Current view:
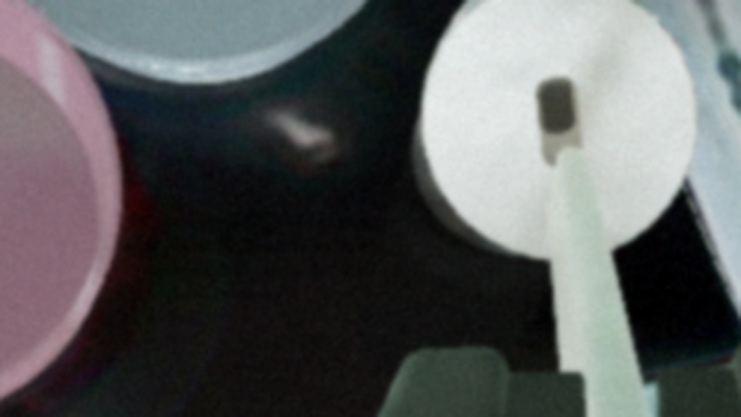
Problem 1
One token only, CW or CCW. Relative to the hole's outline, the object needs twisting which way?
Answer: CCW
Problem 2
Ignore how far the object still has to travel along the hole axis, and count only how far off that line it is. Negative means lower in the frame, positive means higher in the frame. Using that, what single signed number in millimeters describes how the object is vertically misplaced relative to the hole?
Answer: -3.4 mm
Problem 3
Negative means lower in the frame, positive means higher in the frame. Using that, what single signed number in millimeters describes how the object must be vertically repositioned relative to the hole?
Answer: +3.4 mm
